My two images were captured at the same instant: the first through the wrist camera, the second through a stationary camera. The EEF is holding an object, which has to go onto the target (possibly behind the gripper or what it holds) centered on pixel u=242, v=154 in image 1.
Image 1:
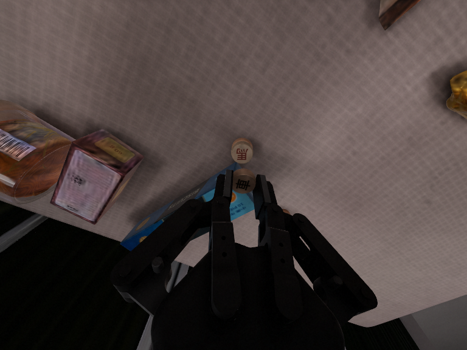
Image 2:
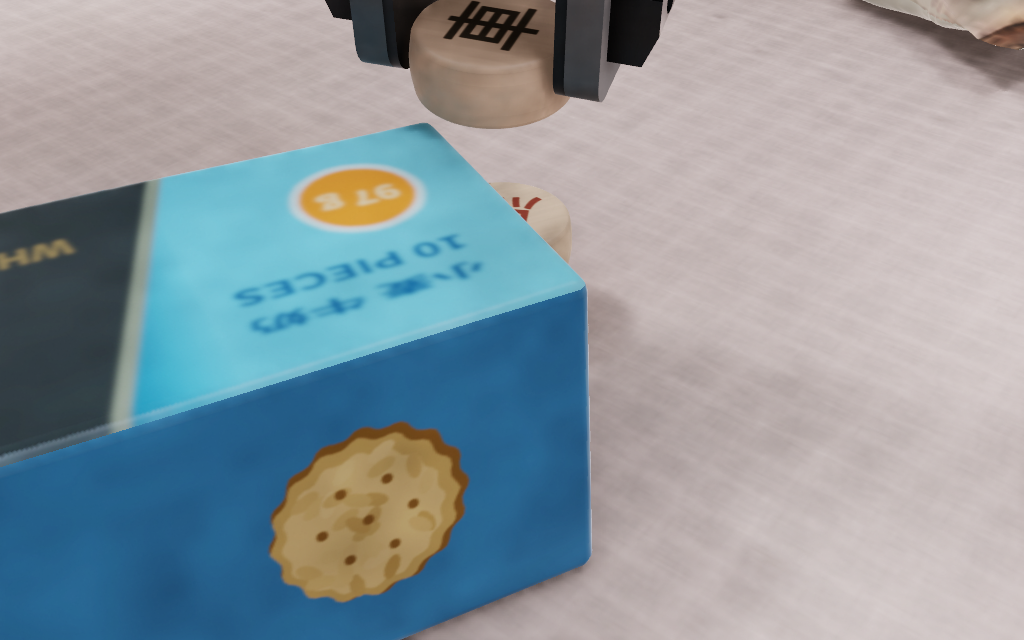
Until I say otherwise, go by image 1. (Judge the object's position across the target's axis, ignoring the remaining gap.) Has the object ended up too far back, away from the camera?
Yes

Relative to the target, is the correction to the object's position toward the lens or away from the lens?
Toward the lens

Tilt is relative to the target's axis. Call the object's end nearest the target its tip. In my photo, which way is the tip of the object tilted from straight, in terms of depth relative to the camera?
Toward the camera

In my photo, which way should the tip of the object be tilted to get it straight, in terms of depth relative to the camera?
Away from the camera

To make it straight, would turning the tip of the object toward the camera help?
No
